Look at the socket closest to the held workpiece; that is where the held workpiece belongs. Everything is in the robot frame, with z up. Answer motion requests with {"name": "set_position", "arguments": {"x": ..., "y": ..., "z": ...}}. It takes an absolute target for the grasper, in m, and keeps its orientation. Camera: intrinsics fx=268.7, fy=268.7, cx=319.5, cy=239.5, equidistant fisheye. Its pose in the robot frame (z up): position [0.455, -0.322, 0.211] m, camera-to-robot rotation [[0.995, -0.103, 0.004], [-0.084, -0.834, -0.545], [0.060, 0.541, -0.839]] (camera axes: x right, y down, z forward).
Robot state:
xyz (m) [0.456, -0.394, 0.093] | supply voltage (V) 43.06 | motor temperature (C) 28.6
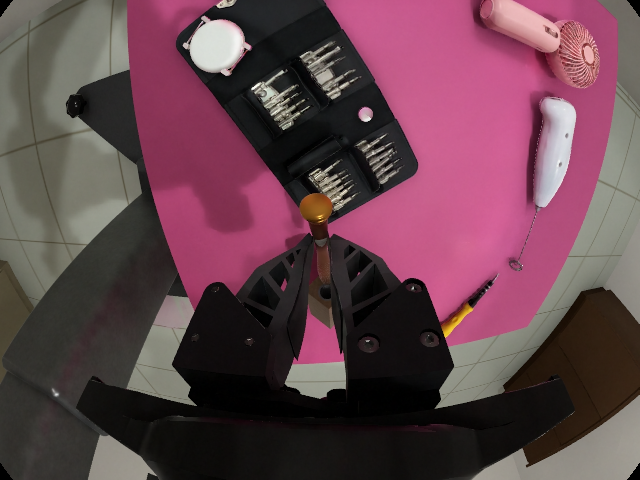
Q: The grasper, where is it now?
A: [0.456, -0.394, 0.093]
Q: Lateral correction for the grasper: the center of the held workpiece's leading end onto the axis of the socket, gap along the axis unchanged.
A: {"name": "set_position", "arguments": {"x": 0.456, "y": -0.396, "z": 0.097}}
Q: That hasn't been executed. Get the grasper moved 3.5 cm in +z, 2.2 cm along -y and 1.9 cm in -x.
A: {"name": "set_position", "arguments": {"x": 0.437, "y": -0.416, "z": 0.128}}
